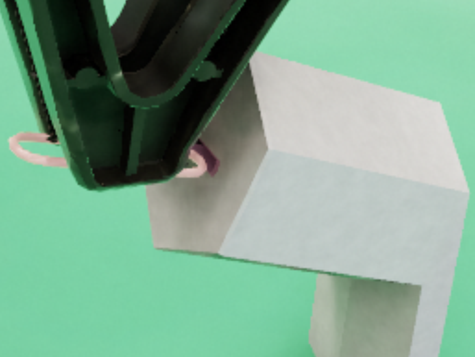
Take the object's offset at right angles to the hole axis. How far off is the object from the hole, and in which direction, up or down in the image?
1.4 mm down
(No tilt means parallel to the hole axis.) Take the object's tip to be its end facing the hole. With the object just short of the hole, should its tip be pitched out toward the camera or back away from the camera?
Back away from the camera
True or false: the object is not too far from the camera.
True
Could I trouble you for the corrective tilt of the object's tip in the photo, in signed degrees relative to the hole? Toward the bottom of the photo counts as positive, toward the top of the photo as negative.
+5°
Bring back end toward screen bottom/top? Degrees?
Toward screen top, 5°
